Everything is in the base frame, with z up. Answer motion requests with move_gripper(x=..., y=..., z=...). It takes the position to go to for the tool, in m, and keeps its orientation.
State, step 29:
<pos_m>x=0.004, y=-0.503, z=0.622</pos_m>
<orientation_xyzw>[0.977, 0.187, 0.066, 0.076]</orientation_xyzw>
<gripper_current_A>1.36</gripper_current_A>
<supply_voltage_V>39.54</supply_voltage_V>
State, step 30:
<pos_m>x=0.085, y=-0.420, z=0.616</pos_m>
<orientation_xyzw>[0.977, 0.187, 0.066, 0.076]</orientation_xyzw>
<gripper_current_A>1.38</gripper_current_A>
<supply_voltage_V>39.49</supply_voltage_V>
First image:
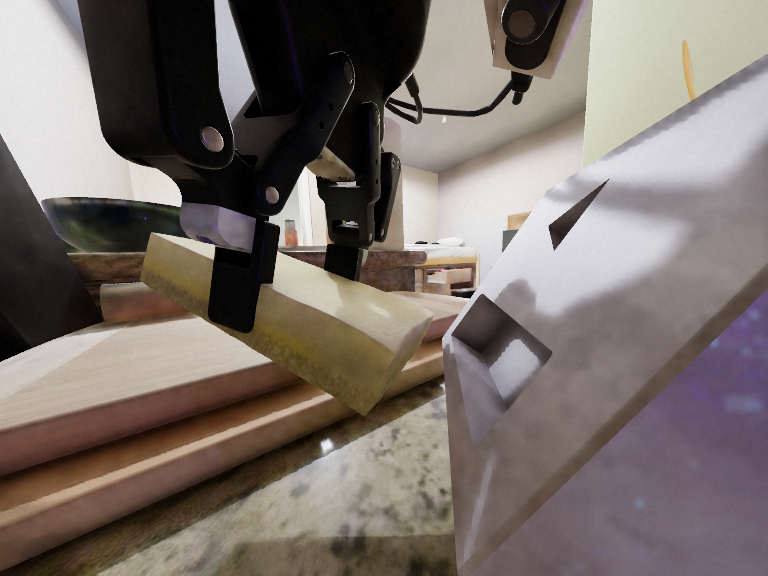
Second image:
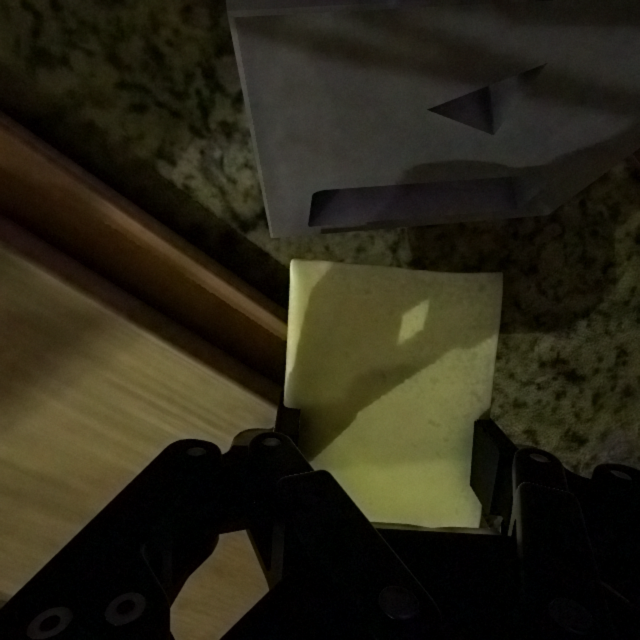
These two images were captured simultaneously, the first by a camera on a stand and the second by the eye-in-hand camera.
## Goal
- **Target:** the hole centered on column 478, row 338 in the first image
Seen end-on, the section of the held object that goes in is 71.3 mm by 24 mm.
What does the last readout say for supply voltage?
39.49 V
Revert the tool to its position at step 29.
move_gripper(x=0.004, y=-0.503, z=0.622)
